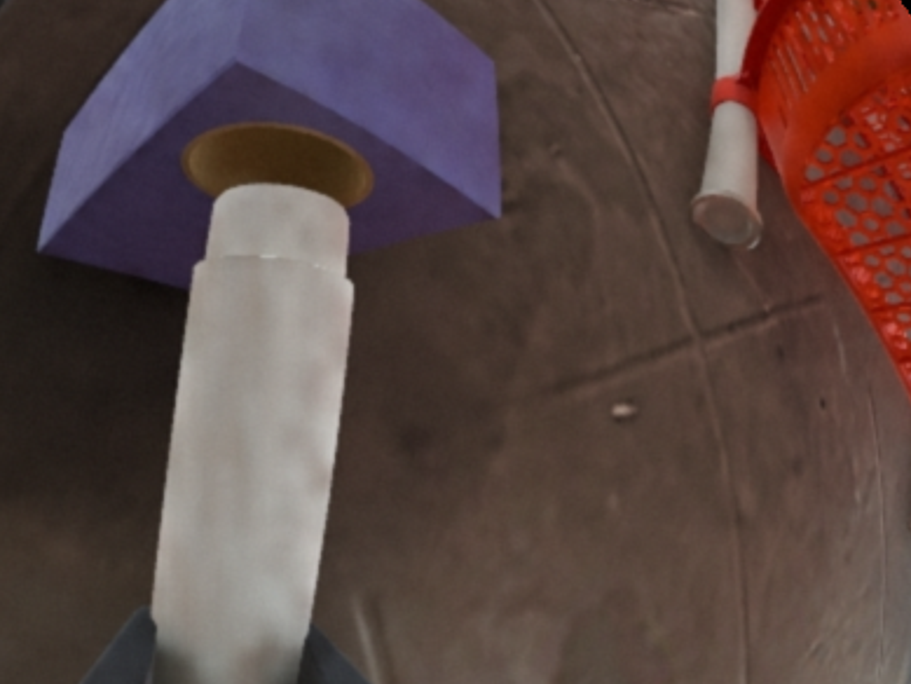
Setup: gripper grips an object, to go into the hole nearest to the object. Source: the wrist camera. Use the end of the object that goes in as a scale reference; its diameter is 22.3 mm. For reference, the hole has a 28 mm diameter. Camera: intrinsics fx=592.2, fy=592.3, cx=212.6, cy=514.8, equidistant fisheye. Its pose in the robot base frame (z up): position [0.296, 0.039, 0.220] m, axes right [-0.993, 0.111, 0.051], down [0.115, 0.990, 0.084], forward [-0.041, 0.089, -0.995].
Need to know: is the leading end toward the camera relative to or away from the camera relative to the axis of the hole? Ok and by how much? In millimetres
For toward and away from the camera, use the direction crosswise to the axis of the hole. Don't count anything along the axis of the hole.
Toward, 9 mm
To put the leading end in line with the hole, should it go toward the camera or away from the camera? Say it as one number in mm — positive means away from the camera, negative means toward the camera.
+9
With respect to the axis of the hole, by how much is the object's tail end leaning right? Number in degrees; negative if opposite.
0
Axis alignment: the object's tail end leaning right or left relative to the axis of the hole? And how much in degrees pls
0 deg
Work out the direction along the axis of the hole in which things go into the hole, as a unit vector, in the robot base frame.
[-0.24, -0.97, 0.00]
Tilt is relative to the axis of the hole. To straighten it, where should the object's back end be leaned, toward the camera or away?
It should be leaned toward the camera.
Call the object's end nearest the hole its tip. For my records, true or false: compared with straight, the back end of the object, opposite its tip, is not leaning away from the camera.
False
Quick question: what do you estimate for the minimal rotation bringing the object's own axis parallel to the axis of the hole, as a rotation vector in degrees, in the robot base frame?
[5, -1, -1]
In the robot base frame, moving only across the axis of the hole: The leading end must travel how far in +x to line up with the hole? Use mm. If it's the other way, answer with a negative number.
0
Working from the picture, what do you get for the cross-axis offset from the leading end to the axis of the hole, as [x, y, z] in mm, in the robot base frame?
[0.4, -0.1, -9.0]
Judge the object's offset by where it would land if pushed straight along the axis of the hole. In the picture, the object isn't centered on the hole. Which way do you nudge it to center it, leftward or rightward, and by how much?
Leftward, 1 mm
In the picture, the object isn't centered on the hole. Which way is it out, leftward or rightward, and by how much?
Rightward, 1 mm
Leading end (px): (282, 208)
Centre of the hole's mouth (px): (277, 174)
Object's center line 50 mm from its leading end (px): (238, 558)
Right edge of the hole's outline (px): (364, 187)
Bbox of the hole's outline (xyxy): [190, 127, 365, 212]
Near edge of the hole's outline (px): (281, 128)
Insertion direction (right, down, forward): [0.13, -0.99, -0.08]
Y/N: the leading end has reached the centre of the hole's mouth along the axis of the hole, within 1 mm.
No
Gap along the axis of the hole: 11 mm
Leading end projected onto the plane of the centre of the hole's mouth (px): (289, 147)
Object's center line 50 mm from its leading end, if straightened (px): (235, 564)
